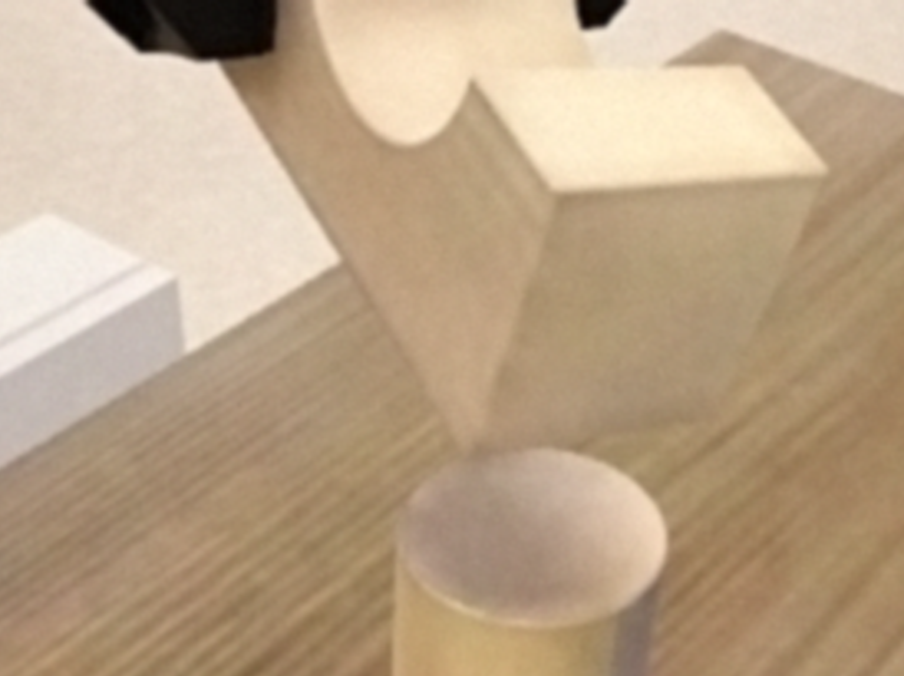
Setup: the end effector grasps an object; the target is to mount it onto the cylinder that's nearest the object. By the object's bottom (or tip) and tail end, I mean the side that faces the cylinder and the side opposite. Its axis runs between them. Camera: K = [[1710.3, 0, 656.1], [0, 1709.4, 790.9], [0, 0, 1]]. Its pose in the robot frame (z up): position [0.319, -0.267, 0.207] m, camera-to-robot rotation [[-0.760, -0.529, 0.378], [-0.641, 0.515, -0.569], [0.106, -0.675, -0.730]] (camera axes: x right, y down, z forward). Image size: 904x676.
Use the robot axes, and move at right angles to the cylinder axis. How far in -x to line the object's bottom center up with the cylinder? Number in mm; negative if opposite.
17.2
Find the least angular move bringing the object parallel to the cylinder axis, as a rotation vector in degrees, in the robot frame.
[-4, 13, 0]
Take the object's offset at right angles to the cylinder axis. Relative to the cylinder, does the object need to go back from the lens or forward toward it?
Forward toward the lens, 15.0 mm.
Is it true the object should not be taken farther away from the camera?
Yes
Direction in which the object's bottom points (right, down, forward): [-0.32, 0.57, 0.76]
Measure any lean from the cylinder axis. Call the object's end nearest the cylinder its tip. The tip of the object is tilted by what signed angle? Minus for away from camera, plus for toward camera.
-6°
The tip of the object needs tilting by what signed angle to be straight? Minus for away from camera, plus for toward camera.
+6°
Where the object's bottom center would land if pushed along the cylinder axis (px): (449, 438)
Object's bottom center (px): (454, 226)
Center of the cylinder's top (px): (534, 527)
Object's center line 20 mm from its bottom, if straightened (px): (458, 30)
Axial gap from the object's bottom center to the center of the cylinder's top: 26.2 mm
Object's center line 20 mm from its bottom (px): (503, 50)
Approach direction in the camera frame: [-0.11, 0.67, 0.73]
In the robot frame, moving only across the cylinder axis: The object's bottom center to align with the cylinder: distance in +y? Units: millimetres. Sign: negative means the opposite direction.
4.5
